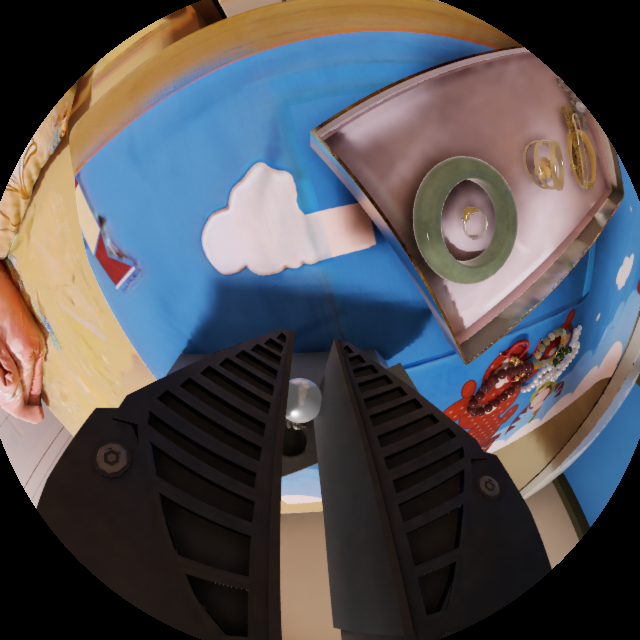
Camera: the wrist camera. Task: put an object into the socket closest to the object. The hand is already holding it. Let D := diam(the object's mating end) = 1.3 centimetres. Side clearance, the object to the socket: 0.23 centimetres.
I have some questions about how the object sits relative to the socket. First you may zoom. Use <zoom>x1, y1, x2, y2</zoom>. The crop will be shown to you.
<zoom>230, 370, 370, 510</zoom>
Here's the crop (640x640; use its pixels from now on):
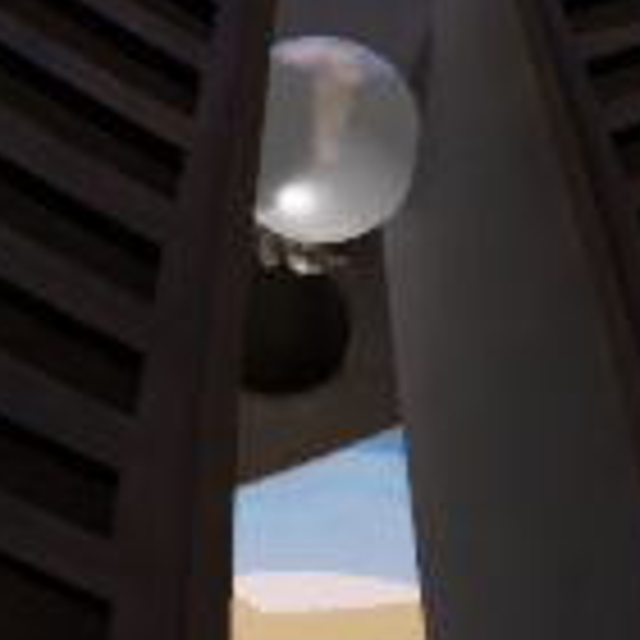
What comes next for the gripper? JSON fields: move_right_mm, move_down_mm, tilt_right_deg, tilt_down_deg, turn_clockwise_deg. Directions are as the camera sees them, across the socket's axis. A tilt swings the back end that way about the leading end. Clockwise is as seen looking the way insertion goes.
{"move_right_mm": -0.4, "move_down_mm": -0.3, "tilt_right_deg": -3, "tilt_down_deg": 20, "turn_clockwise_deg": 0}
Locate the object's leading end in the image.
(292,260)
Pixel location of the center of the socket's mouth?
(273,307)
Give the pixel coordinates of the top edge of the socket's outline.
(278,221)
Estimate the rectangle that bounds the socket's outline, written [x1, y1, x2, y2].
[182, 221, 365, 395]
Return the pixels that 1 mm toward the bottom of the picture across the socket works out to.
10.0
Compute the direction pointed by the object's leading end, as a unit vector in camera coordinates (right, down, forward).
[-0.19, 0.84, 0.50]
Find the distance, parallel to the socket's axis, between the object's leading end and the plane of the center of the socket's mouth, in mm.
Unclear when looking along the axis: probably 20 to 32 mm. A look from the side would settle it.
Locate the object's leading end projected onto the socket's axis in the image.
(287,255)
